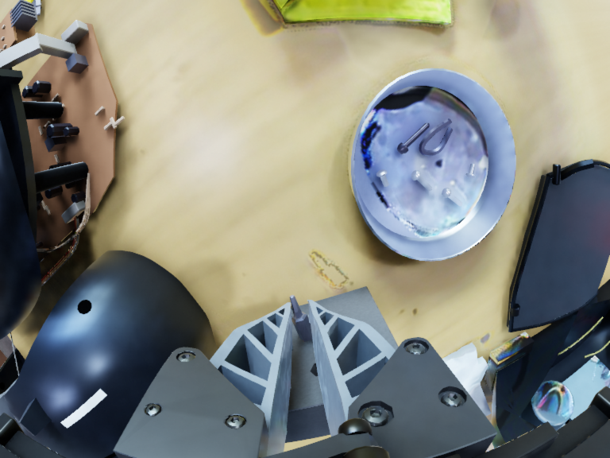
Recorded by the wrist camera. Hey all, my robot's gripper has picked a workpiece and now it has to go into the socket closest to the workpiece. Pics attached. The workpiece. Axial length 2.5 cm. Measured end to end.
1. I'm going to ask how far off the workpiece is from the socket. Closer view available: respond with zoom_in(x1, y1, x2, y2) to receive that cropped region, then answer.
zoom_in(250, 280, 400, 430)
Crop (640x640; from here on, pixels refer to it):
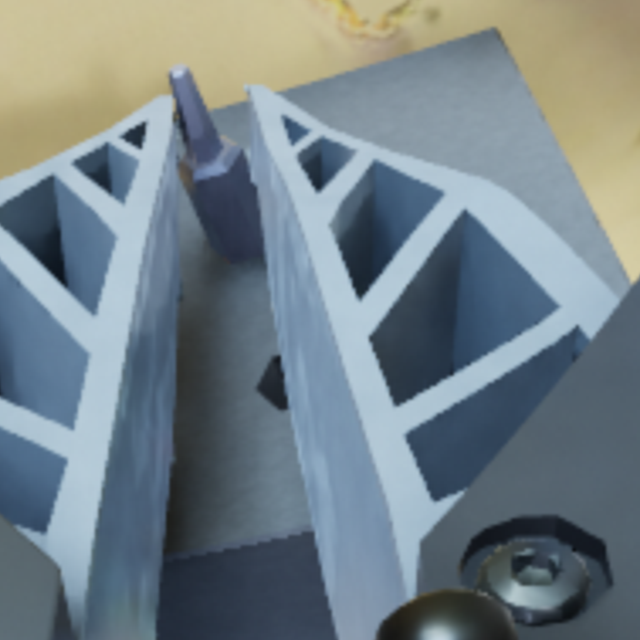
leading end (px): [246, 245]
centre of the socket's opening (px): [297, 378]
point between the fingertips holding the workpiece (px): [216, 162]
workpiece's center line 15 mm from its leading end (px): [202, 142]
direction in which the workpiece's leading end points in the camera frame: [0.30, 0.89, 0.33]
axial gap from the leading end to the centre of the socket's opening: 1 mm
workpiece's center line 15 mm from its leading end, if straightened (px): [206, 140]
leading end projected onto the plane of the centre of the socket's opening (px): [247, 249]
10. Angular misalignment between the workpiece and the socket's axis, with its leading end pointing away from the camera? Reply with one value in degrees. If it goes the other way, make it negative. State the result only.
0
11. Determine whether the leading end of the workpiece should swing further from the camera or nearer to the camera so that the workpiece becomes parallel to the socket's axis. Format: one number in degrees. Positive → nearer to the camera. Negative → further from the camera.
0
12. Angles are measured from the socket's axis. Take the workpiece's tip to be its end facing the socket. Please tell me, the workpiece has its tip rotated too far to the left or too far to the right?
Too far to the right.
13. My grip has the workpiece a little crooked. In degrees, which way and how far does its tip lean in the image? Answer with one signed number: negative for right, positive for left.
-2°
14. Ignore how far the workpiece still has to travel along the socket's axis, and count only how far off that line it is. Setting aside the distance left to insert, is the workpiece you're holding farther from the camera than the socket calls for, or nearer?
Farther
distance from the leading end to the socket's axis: 21 mm
